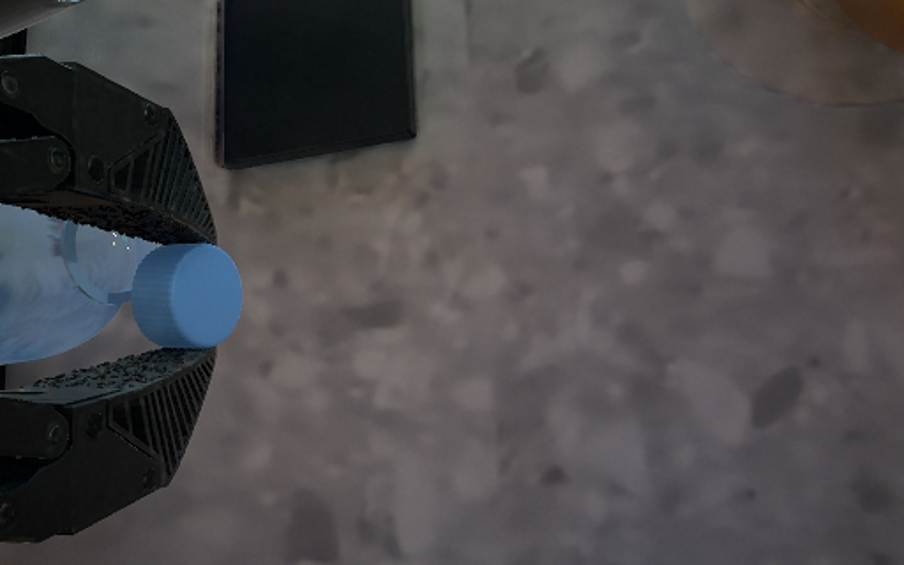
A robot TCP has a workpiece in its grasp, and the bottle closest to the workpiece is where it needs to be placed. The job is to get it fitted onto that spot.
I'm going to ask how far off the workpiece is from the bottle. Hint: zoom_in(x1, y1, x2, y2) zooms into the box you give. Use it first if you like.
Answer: zoom_in(0, 150, 290, 440)
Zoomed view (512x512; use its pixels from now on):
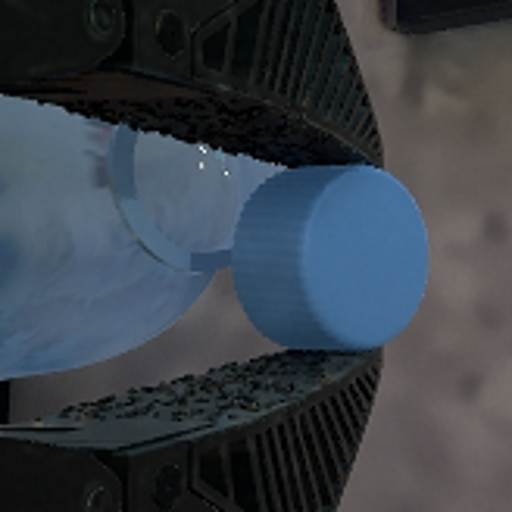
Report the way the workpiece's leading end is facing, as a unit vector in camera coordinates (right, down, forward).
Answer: [-0.94, 0.02, 0.34]
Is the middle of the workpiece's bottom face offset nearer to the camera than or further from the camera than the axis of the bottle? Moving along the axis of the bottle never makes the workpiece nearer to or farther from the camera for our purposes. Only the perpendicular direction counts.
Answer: Further
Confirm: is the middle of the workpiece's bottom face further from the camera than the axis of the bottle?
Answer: Yes
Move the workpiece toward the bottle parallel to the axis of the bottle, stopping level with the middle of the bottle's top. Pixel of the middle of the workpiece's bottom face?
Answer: [278, 261]
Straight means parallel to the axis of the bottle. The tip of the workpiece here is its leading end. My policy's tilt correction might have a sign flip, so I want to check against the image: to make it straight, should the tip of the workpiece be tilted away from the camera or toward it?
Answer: The tip should be tilted toward the camera.
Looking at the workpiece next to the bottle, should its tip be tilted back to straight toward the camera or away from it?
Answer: Its tip should be tilted back toward the camera.
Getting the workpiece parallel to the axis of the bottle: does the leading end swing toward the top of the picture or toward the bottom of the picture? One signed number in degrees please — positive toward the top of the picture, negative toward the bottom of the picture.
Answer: -5
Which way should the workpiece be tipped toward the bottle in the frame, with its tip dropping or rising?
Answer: dropping
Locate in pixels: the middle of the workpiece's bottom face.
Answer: [304, 258]
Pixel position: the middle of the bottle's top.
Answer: [246, 169]
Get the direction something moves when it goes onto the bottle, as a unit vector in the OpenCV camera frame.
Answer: [-0.96, 0.11, 0.26]
